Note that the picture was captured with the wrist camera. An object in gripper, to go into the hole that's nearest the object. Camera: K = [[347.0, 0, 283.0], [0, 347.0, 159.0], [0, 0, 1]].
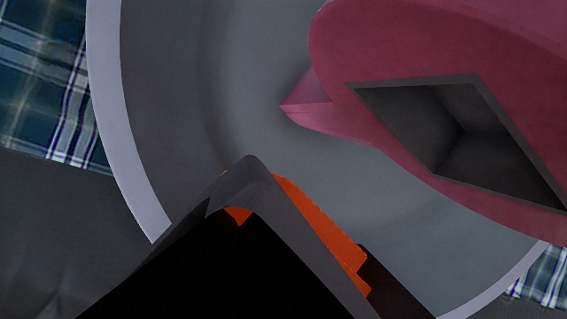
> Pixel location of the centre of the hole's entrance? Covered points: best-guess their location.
[446, 142]

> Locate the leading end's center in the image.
[304, 207]

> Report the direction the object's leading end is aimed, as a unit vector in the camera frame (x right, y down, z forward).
[0.64, -0.74, 0.19]

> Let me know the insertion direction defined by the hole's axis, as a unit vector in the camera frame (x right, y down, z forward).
[0.63, -0.78, 0.08]

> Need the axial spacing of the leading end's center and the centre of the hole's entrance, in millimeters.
27.4 mm

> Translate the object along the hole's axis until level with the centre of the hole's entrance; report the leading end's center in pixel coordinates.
[377, 115]

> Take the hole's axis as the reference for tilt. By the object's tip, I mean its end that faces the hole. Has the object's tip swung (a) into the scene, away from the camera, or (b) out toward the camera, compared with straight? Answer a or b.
a

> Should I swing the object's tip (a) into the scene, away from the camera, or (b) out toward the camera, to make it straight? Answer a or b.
b

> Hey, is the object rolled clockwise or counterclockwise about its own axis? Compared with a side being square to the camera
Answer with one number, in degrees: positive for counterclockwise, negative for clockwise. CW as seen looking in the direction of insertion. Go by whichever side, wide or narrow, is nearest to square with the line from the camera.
-28

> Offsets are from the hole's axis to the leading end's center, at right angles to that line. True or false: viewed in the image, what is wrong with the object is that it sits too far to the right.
False

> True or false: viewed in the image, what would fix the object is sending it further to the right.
True

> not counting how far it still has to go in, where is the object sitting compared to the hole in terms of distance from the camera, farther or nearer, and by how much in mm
farther, 9.8 mm

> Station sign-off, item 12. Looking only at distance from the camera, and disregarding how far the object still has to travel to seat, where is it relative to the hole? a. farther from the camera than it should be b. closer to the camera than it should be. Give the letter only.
a

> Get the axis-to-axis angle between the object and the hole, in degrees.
7 degrees
